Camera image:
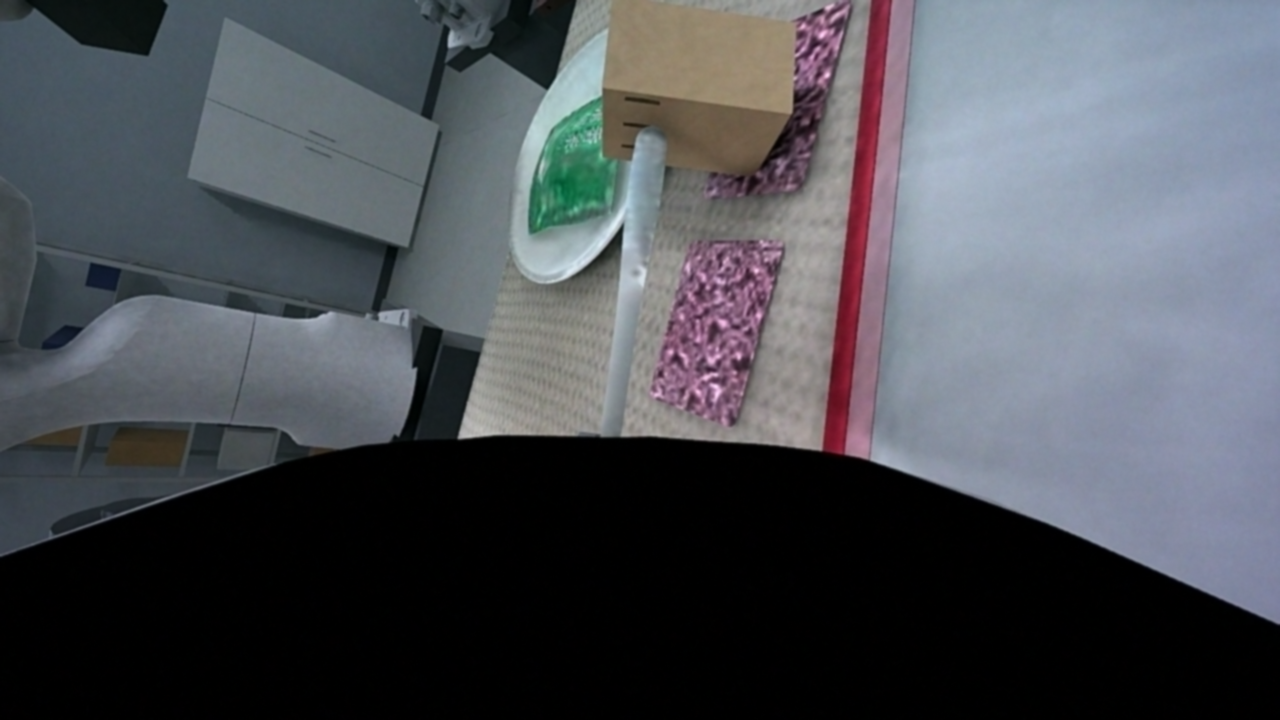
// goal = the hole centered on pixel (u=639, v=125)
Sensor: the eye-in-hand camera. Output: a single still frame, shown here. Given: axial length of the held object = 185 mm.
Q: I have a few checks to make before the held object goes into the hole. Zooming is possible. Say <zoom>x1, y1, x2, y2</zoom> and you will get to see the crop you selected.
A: <zoom>570, 70, 780, 280</zoom>
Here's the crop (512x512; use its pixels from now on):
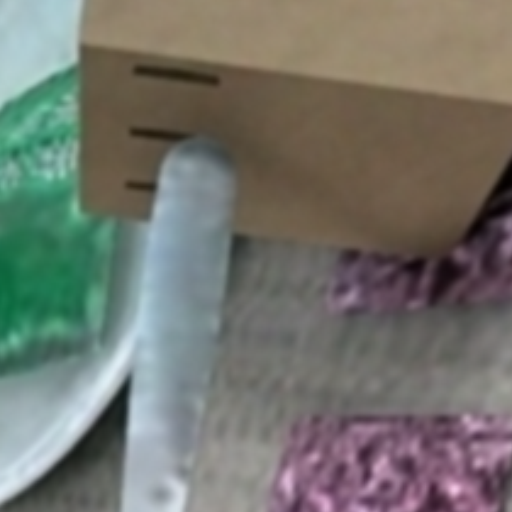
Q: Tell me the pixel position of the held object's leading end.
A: (203, 139)
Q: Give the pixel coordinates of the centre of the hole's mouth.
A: (169, 136)
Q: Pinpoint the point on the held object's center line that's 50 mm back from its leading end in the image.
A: (168, 395)
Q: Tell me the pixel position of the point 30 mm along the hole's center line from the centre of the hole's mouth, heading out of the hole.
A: (153, 296)
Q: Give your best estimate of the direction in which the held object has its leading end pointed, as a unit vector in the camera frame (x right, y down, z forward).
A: [0.12, -0.94, 0.33]
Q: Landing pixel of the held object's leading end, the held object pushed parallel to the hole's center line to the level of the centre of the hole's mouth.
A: (206, 108)
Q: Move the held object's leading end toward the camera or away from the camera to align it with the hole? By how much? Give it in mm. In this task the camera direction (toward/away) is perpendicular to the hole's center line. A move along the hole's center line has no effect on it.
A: away, 8.1 mm
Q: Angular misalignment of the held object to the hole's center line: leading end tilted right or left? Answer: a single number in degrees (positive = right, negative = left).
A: 2
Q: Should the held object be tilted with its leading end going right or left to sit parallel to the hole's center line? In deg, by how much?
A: left, 2°
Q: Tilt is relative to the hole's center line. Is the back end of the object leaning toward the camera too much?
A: Yes
